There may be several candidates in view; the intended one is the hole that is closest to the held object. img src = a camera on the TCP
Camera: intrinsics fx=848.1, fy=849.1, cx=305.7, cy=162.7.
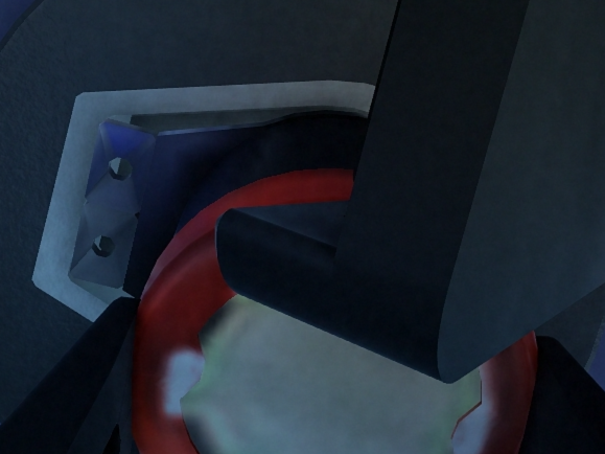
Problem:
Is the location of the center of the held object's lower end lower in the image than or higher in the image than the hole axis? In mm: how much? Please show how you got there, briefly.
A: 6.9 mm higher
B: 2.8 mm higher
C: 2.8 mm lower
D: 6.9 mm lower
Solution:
Leading end at (283, 246), hole at (279, 250)
Gap along the axis ≈ 9.2 mm
Pushed straight in, it lands at (284, 234)
Its miss has a component of 15.4 px up in the image
Scale that way ≈ 5.59 px/mm
Offset = 15.4 / 5.59 = 2.8 mm
So: B
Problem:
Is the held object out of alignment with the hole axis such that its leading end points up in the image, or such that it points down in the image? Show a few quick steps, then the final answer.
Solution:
Leading end at (283, 246)
30 mm back along its center line: (274, 347)
If it were straight, that would be at (278, 298)
The difference has a component of 50.9 px down in the image
At about 7.43 px/mm, that's 50.9 / 7.43 = 6.9 mm
Its rear end leans asin(6.9 / 30) = 13° that way, so its leading end points up in the image
So: up
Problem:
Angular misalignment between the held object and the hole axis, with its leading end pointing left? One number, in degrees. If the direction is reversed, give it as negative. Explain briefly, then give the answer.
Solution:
Leading end at (283, 246)
30 mm back along its center line: (274, 347)
If it were straight, that would be at (278, 298)
The difference has a component of 3.7 px left
At about 7.67 px/mm, that's 3.7 / 7.67 = 0.5 mm
Its rear end leans asin(0.5 / 30) = 1° that way, so its leading end points right
So: -1
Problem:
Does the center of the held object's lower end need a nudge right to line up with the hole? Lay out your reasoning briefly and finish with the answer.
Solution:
Leading end at (283, 246), hole at (279, 250)
Gap along the axis ≈ 9.2 mm
Pushed straight in, it lands at (284, 234)
Its miss has a component of 4.4 px right
Scale that way ≈ 5.7 px/mm
Offset = 4.4 / 5.7 = 0.8 mm
So: no
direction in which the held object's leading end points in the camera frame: [0.01, -0.35, 0.94]
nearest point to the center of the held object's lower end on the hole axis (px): (278, 262)
